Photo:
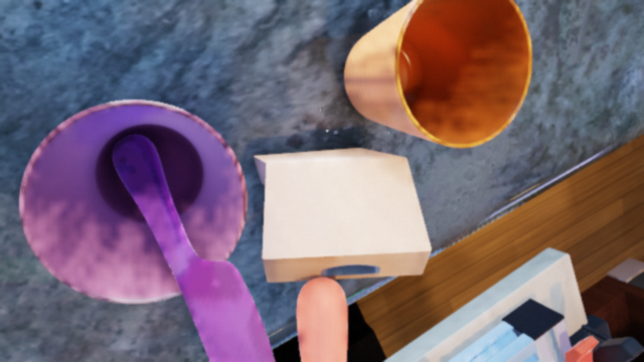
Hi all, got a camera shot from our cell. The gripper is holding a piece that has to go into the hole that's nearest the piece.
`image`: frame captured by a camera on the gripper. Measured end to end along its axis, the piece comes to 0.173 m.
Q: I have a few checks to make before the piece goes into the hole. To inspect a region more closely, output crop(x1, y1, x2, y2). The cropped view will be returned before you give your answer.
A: crop(220, 192, 390, 362)
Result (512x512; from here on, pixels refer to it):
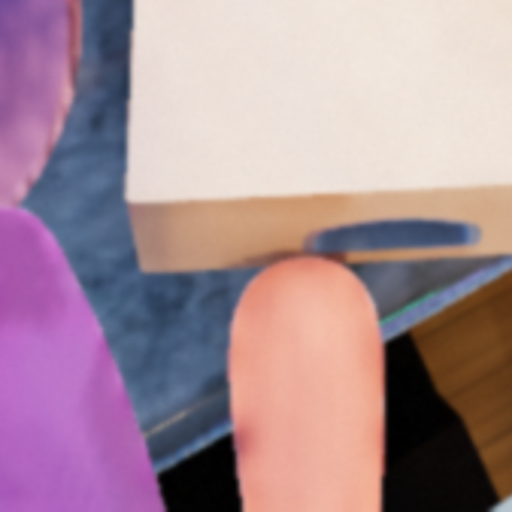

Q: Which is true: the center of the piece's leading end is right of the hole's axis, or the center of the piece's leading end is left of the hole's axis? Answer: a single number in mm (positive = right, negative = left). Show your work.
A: Leading end at (304, 264), hole at (392, 234)
Gap along the axis ≈ 1.4 mm
Pushed straight in, it lands at (304, 256)
Its miss has a component of 90.0 px left
Scale that way ≈ 6.53 px/mm
Offset = 90.0 / 6.53 = 13.8 mm
Answer: -13.8

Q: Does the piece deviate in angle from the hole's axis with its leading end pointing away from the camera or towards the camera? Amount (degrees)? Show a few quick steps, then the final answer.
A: If it were straight, the piece would be seen about 62° from end-on
It's seen about 59° from end-on
Its back end leans 62 - 59 = 3° towards the camera, so its leading end points away from the camera
Answer: away, 3 degrees

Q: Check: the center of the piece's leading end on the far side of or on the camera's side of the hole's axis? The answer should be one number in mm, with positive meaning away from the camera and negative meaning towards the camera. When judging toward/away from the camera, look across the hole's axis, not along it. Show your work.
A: Leading end at (304, 264), hole at (392, 234)
Gap along the axis ≈ 1.4 mm
Pushed straight in, it lands at (304, 256)
Its miss has a component of 13.9 px away from the camera
Scale that way ≈ 3.18 px/mm
Offset = 13.9 / 3.18 = 4.4 mm
Answer: 4.4

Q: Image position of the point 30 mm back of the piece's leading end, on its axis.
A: (313, 457)

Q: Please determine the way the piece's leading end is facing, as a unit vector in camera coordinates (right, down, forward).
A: [-0.04, -0.71, 0.70]

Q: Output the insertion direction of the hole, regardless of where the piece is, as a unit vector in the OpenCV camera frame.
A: [-0.06, -0.75, 0.66]

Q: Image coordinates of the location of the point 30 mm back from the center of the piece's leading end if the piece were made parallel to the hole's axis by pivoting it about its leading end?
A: (317, 462)
